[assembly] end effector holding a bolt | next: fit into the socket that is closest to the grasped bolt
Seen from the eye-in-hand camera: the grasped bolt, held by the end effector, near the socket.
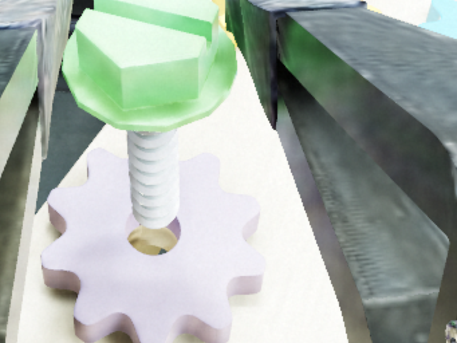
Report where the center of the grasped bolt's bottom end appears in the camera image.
(155, 208)
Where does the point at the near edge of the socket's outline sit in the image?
(152, 255)
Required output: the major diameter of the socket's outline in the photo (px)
56 px
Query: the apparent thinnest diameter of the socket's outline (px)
50 px
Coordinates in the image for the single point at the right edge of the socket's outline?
(180, 230)
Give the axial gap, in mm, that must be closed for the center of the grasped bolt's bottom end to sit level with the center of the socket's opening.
10.9 mm
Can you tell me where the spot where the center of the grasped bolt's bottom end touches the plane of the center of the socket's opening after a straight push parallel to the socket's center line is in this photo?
(154, 235)
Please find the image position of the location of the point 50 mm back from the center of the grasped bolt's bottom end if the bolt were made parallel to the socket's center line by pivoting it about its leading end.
(160, 55)
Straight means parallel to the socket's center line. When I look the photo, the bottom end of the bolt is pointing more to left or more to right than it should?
right
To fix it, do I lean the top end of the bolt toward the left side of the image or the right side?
Right side
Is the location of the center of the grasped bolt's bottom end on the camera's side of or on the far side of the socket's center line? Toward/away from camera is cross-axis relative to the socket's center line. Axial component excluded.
Camera's side
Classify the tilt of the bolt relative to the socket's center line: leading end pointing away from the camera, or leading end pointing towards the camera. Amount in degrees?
0°
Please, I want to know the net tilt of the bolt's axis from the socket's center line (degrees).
2°
